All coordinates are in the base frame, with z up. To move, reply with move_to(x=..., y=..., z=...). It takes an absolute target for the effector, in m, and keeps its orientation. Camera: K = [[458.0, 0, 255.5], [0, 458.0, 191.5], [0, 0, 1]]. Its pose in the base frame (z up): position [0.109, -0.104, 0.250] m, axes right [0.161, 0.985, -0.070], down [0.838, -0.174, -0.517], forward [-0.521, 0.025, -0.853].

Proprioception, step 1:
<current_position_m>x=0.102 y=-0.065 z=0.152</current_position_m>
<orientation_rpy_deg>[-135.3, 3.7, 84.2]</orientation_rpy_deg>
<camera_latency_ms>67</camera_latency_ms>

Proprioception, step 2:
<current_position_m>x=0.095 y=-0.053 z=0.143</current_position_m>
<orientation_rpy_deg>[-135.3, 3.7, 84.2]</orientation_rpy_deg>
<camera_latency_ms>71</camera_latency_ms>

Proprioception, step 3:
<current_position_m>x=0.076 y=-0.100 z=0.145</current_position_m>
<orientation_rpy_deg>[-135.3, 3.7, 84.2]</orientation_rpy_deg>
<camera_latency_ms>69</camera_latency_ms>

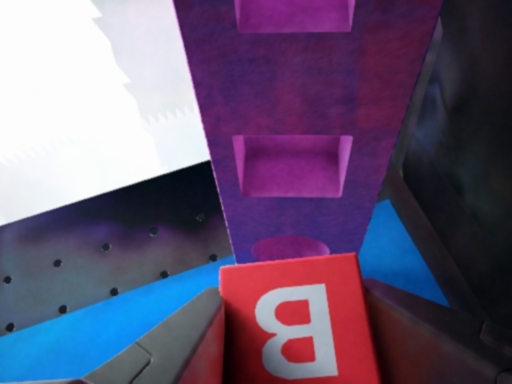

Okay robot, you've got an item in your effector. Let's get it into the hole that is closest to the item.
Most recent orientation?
[-135.3, 3.7, 84.2]
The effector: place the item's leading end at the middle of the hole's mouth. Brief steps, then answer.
Now at x=0.076 y=-0.100 z=0.145
Move by x=-0.035 y=0.007 z=-0.004
x: 0.076 - 0.035 = 0.041
y: -0.100 + 0.007 = -0.093
z: 0.145 - 0.004 = 0.141
So: move_to(x=0.041, y=-0.093, z=0.141)
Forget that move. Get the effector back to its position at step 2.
move_to(x=0.095, y=-0.053, z=0.143)
